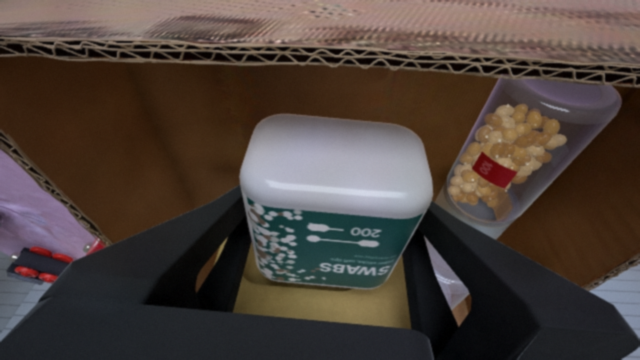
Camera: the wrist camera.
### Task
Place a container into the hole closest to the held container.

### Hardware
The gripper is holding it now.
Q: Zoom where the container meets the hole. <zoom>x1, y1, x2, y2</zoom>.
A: <zoom>210, 60, 510, 360</zoom>
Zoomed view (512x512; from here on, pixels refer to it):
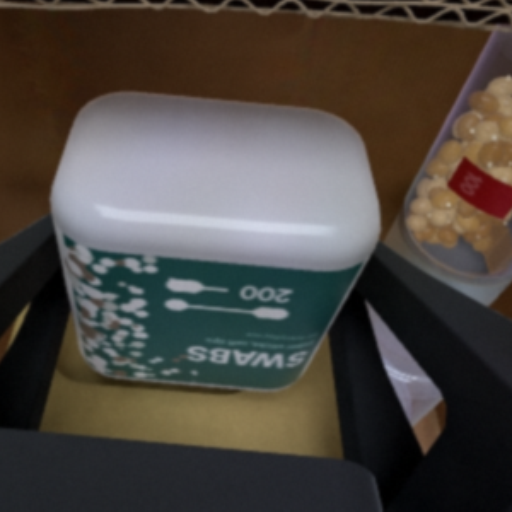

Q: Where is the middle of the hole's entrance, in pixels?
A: (160, 321)

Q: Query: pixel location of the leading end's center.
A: (195, 314)

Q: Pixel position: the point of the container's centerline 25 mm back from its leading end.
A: (203, 264)

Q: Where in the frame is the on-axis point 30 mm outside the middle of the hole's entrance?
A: (156, 266)

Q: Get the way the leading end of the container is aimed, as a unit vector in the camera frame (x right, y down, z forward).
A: [-0.07, 0.66, 0.75]

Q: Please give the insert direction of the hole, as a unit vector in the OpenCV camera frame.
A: [-0.01, 0.65, 0.76]

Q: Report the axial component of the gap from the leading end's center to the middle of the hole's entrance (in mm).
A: 11

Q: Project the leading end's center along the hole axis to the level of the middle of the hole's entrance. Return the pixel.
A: (194, 332)

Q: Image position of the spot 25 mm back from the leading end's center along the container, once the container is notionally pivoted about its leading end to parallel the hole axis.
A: (197, 265)

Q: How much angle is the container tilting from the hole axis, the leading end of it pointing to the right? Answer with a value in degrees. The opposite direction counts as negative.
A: -3

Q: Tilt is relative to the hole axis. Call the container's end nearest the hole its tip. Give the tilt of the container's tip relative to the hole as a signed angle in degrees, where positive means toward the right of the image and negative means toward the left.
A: -3°

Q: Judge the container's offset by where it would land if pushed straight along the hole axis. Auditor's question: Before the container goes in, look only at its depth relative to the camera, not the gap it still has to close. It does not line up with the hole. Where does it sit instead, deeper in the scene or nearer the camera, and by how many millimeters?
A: Nearer the camera, 4 mm

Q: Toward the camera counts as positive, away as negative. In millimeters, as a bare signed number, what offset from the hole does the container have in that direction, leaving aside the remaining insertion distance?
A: 4

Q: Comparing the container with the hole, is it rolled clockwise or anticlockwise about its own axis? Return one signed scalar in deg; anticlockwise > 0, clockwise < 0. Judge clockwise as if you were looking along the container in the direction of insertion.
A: 1
